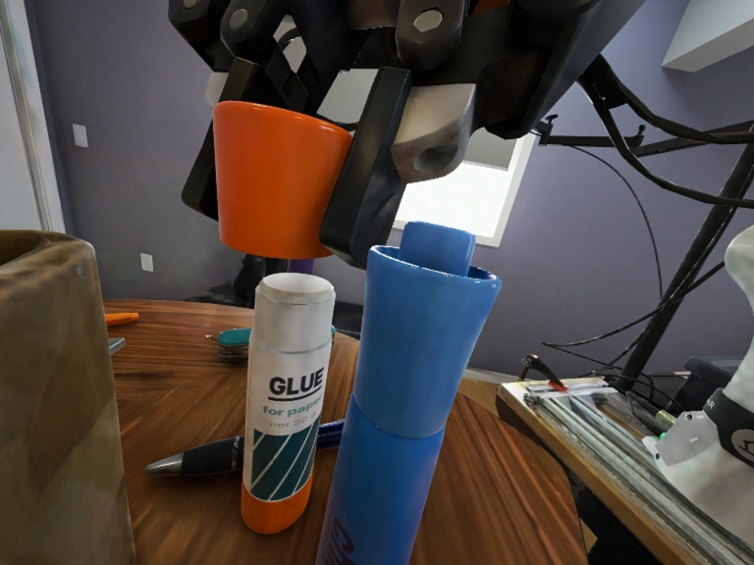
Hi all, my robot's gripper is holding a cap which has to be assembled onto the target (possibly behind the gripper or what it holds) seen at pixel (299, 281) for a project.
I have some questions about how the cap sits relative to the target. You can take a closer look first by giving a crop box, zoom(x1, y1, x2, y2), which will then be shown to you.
zoom(120, 60, 530, 470)
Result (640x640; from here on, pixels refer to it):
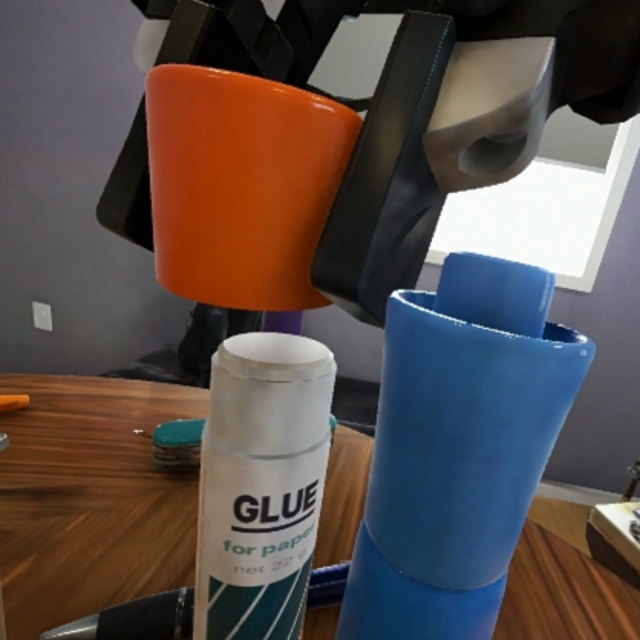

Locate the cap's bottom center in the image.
(258, 283)

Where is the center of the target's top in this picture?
(279, 345)

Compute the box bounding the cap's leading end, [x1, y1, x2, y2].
[157, 262, 346, 312]

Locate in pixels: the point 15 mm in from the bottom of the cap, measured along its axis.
(261, 180)

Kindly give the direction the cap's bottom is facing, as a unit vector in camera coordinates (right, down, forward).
[-0.16, 0.91, 0.37]

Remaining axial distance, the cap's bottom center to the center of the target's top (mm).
14.5 mm

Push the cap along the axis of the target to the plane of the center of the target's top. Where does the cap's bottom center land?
(252, 368)

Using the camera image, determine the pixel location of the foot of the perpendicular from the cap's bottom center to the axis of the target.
(286, 275)

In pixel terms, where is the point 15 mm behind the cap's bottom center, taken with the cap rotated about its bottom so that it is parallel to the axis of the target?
(266, 182)

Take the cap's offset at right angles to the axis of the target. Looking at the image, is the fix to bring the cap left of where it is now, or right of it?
The fix is to bring it right.

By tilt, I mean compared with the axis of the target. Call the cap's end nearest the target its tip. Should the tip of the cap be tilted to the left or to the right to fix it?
The tip should be tilted to the left.

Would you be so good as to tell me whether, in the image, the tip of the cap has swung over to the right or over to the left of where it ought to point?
It has swung 2.5° over to the right.

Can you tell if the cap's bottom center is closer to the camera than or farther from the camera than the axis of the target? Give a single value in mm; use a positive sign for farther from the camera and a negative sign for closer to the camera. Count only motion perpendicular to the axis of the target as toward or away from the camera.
-14.1

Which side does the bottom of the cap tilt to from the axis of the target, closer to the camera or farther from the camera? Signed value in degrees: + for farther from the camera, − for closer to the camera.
6.1

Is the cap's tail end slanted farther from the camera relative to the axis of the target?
no

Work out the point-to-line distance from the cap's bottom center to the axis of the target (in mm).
14.8
